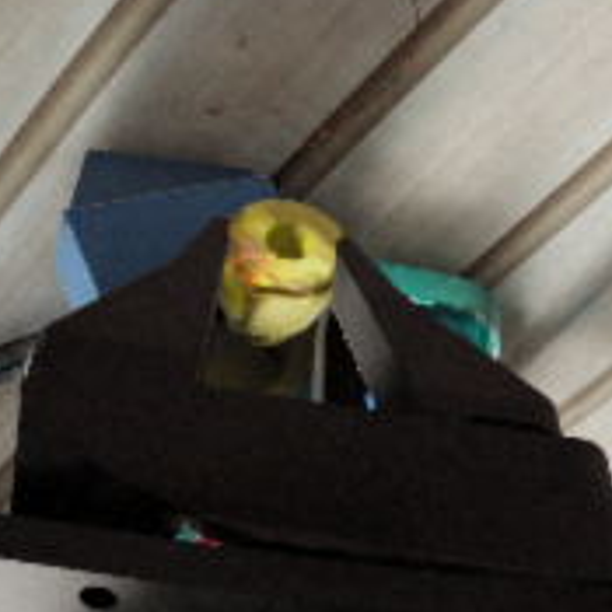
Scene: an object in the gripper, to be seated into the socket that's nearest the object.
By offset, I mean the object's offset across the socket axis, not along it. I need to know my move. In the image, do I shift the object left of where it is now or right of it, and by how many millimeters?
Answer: Left of it, 4 mm

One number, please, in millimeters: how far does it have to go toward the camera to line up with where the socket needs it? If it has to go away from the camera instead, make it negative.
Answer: +4 mm

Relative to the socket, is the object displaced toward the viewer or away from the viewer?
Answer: Away from the viewer

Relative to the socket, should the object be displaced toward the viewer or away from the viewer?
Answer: Toward the viewer
